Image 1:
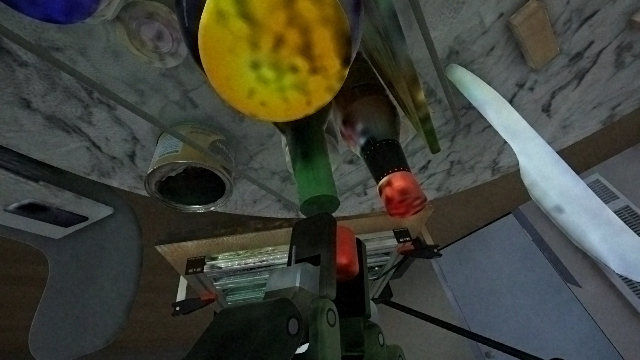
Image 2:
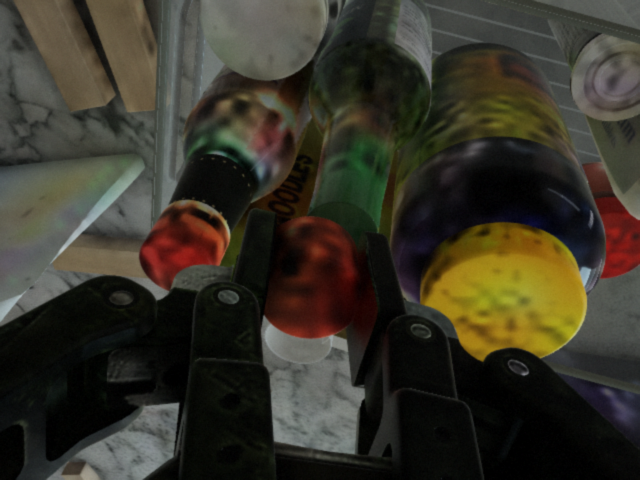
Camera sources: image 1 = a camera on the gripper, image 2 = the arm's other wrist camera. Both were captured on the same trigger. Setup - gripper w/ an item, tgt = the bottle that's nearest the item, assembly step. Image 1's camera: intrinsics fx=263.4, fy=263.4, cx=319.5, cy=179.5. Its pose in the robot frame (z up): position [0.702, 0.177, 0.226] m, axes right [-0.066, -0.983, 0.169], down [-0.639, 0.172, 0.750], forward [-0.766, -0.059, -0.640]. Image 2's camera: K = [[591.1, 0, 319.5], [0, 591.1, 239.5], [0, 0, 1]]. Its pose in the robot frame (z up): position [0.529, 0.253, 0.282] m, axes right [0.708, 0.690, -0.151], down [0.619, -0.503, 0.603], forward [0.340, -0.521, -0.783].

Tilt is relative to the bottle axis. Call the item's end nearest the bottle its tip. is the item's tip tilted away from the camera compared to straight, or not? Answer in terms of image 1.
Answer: yes

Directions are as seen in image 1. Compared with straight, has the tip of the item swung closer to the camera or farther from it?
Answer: farther

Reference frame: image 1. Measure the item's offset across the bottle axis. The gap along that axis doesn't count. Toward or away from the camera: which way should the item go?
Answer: Toward the camera

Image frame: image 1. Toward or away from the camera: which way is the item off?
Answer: Away from the camera

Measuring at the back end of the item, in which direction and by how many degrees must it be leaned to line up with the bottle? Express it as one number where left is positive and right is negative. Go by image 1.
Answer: -9°
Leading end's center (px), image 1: (330, 237)
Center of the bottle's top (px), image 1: (320, 207)
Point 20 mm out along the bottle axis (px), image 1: (327, 241)
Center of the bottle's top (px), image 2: (340, 233)
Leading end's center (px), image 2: (310, 257)
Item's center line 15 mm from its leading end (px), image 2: (309, 292)
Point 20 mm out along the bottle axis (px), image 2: (330, 279)
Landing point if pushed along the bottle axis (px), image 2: (319, 223)
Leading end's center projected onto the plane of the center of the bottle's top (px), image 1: (325, 212)
